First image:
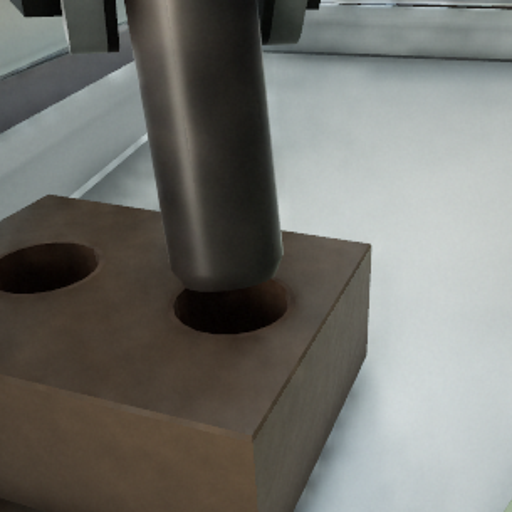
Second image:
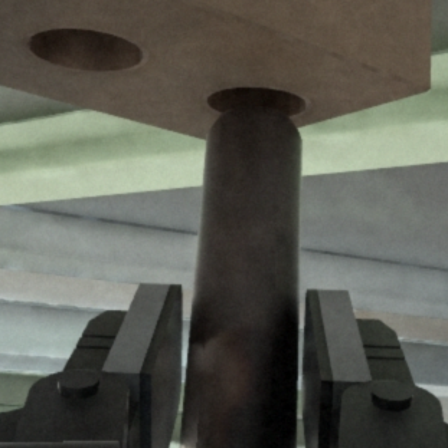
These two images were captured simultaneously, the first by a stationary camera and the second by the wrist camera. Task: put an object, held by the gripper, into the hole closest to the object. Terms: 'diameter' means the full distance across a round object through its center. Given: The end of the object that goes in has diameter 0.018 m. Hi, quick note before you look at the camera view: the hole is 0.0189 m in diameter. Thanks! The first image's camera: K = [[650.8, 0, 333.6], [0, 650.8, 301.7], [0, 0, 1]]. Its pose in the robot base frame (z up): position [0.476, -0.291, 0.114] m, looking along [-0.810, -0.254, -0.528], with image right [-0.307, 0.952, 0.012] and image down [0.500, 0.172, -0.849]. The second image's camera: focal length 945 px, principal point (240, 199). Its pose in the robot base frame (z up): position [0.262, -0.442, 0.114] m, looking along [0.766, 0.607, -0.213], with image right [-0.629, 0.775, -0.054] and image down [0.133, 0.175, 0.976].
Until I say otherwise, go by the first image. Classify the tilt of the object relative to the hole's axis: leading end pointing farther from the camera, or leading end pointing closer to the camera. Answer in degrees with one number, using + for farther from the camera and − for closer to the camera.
-15
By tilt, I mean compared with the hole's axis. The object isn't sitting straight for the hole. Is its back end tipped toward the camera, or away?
Away
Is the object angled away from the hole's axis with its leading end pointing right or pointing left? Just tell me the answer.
right
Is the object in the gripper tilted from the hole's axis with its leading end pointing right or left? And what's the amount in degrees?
3° right
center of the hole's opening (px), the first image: (232, 301)
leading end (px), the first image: (229, 277)
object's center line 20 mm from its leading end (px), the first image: (212, 150)
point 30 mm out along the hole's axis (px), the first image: (217, 119)
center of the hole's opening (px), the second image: (256, 103)
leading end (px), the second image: (254, 127)
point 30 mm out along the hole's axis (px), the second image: (248, 260)
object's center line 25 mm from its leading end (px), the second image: (248, 247)
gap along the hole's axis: 5 mm
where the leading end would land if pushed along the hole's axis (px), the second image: (256, 103)
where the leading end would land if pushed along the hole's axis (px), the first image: (231, 301)
